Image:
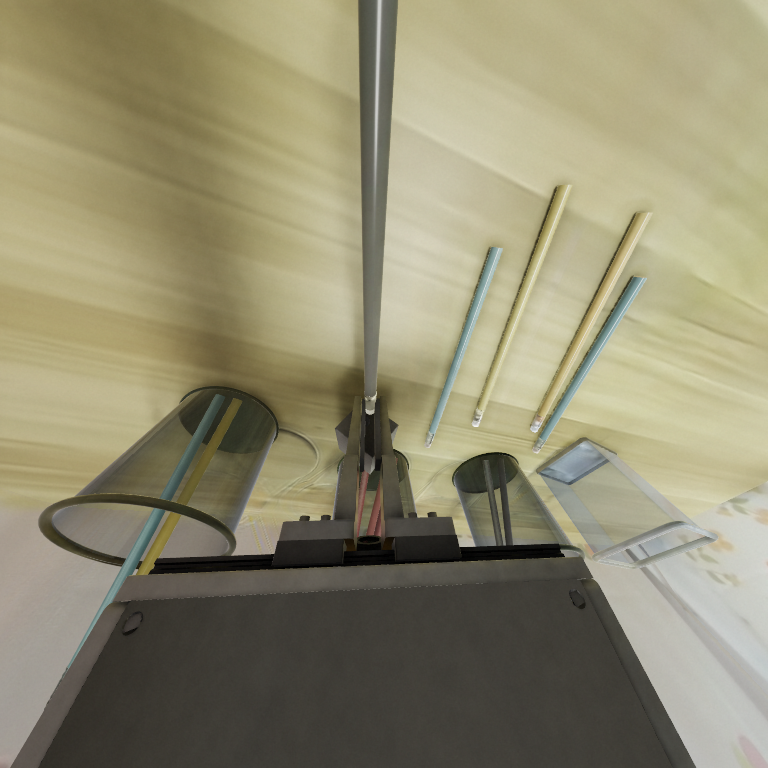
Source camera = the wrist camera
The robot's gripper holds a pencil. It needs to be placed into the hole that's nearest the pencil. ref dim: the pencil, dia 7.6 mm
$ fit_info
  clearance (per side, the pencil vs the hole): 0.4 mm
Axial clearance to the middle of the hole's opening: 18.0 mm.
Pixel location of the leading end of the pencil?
(370, 410)
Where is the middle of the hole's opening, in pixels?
(364, 421)
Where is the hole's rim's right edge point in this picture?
(370, 421)
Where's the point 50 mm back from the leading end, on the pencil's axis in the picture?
(371, 362)
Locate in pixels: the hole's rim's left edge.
(358, 420)
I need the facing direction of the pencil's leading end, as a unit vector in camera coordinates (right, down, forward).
[-0.06, 0.59, 0.80]
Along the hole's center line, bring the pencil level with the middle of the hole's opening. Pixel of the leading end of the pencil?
(369, 422)
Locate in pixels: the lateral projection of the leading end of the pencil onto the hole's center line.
(365, 409)
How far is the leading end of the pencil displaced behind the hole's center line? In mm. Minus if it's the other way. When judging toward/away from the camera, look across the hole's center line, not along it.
-0.8
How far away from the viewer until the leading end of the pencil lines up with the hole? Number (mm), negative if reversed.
+0.8
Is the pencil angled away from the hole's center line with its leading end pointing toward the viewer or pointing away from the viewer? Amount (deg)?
toward, 1°
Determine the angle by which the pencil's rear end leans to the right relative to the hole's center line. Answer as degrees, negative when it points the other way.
-2
